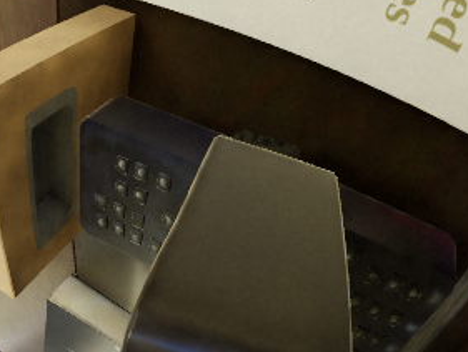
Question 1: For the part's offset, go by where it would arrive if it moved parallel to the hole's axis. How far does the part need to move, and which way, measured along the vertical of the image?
11 mm toward the bottom
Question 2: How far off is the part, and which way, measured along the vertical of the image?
11 mm toward the top
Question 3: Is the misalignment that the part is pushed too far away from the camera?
No
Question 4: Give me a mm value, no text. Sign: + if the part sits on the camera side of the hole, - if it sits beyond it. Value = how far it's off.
2
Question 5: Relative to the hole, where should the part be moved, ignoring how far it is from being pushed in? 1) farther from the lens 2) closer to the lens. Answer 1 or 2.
1
